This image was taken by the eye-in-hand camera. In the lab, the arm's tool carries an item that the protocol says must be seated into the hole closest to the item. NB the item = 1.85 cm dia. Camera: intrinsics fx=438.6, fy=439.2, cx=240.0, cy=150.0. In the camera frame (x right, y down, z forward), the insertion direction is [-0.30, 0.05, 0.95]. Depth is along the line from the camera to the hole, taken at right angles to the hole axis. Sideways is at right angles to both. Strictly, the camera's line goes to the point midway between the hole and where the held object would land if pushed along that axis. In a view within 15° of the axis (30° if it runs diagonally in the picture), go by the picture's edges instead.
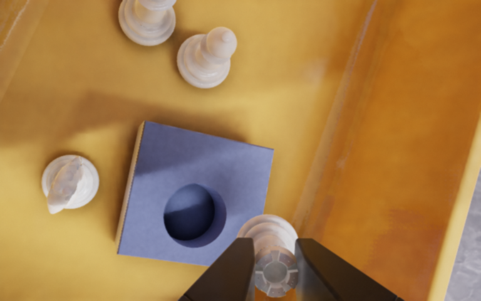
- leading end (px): (266, 244)
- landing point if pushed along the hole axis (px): (244, 234)
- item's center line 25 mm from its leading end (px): (274, 270)

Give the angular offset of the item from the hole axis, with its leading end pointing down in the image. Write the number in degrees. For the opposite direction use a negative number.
-11

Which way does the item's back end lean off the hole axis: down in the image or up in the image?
down
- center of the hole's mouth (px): (195, 215)
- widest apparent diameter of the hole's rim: 65 px
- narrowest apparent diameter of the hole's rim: 62 px

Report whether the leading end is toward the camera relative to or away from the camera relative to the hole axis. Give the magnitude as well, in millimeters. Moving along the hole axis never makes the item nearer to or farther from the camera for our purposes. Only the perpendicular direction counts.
away, 18.3 mm

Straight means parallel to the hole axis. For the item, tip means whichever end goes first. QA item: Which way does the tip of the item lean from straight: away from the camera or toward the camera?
The tip leans 13° away from the camera.

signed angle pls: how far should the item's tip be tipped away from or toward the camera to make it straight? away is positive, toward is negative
-13°
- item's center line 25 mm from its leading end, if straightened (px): (304, 261)
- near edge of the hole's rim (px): (166, 202)
